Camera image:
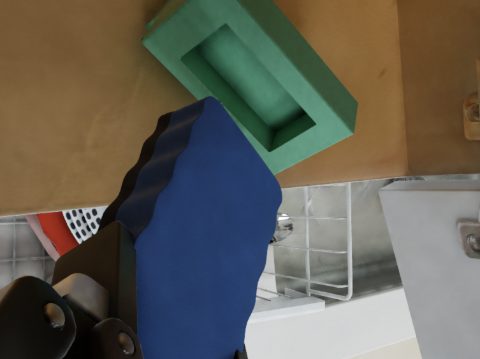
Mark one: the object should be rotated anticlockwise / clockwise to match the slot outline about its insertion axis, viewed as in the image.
anticlockwise

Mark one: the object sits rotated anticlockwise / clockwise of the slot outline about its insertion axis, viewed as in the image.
clockwise

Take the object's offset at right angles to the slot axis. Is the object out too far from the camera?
Yes

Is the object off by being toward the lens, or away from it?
Away from the lens, 3.9 mm.

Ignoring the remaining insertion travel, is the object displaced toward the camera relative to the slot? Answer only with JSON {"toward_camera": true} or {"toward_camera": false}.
{"toward_camera": false}
